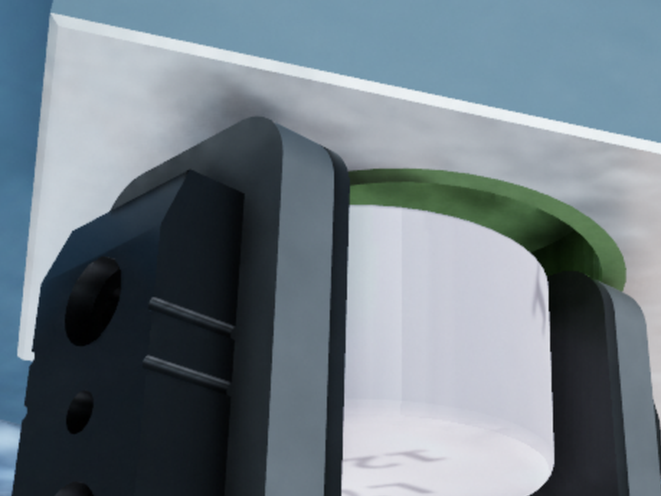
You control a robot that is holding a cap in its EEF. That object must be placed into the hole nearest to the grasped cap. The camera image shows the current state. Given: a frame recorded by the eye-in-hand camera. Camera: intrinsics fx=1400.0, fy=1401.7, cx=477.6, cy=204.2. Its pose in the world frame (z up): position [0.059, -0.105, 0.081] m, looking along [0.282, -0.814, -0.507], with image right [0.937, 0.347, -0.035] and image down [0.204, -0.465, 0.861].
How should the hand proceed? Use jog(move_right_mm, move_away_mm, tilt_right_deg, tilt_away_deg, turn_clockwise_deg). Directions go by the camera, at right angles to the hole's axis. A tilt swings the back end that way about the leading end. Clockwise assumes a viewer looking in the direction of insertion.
jog(5.0, 8.9, -3, -3, 0)
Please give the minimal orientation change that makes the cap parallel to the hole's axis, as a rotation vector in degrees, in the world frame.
[-2, -3, 0]
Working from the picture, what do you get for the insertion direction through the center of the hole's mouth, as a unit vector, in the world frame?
[0.00, 0.00, -1.00]
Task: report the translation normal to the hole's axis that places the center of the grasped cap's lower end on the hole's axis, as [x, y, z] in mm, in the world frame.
[7.2, -7.3, 0.0]
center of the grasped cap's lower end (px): [365, 286]
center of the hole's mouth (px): [420, 276]
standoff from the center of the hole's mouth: 6.0 mm
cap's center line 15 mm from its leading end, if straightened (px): [351, 448]
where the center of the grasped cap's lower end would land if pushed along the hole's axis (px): [370, 227]
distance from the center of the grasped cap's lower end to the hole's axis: 10.2 mm
